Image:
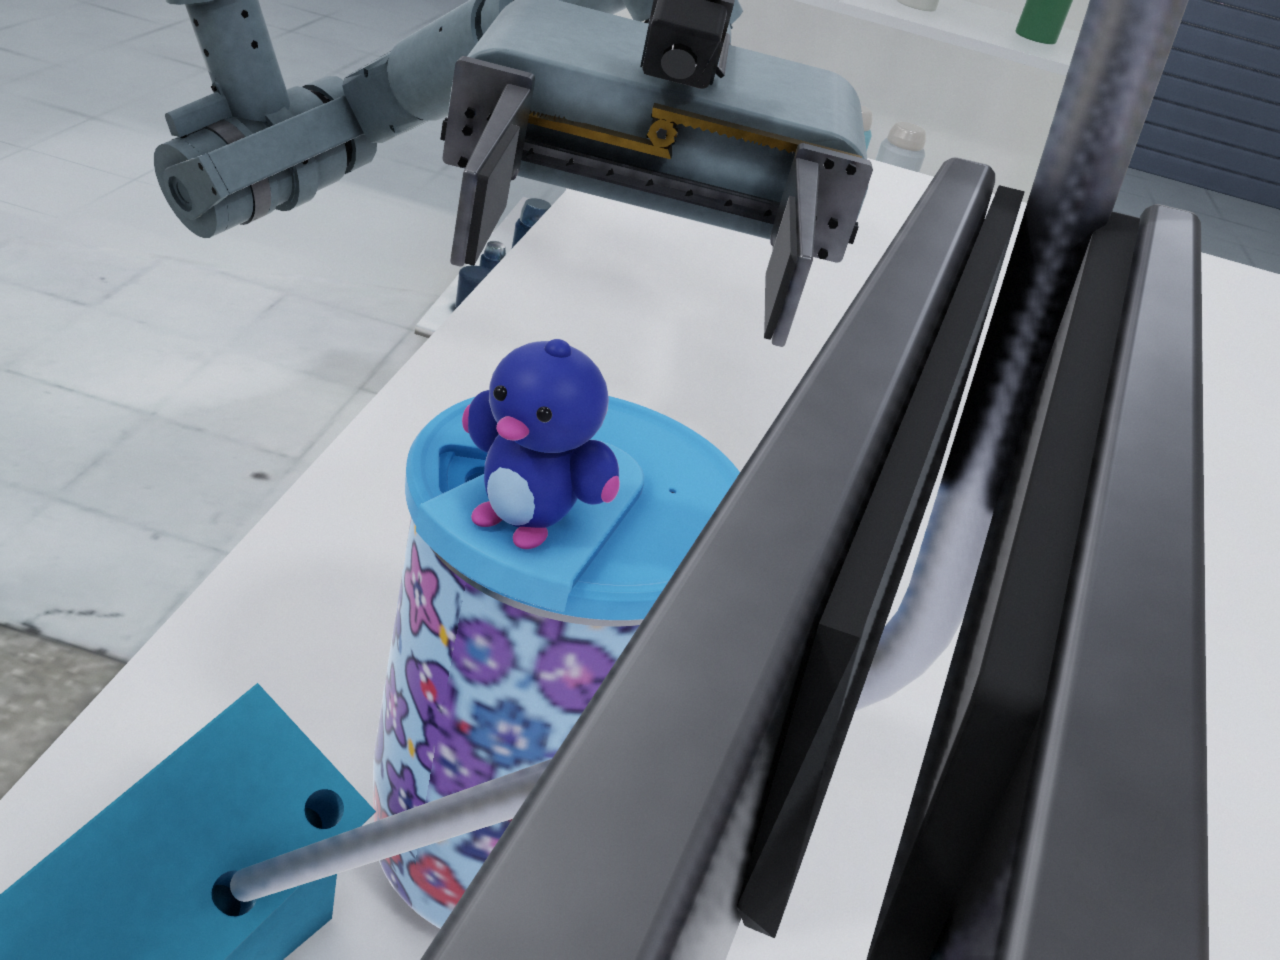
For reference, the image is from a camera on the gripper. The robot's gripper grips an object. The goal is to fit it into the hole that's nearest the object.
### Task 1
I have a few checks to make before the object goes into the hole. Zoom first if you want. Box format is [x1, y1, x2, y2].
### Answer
[140, 800, 290, 950]
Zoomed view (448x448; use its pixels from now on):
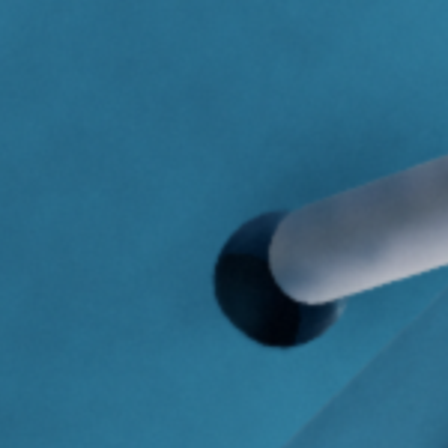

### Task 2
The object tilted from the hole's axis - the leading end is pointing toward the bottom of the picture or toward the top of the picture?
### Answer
down

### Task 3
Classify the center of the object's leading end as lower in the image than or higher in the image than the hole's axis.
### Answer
lower

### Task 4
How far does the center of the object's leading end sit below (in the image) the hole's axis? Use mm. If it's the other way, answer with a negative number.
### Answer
+1.9

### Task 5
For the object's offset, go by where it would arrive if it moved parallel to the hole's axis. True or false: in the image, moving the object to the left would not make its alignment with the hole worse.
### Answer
False

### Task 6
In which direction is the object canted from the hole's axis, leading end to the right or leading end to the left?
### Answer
left

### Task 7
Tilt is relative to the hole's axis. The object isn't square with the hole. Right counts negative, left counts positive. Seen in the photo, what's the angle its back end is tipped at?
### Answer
-13.2°

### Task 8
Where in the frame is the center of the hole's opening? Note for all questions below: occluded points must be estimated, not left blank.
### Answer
[283, 278]

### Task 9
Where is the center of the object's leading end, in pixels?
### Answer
[314, 254]

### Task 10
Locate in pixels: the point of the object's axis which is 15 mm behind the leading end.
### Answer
[418, 210]

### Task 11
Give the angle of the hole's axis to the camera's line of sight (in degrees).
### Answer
11.3°

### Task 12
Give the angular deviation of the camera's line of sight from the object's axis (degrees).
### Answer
24.4°

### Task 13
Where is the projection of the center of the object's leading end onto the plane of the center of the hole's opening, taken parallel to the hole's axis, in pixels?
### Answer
[249, 306]

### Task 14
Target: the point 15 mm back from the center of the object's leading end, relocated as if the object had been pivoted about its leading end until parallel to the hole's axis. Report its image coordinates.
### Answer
[358, 218]

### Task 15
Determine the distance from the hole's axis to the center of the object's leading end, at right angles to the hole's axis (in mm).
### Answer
2.7 mm
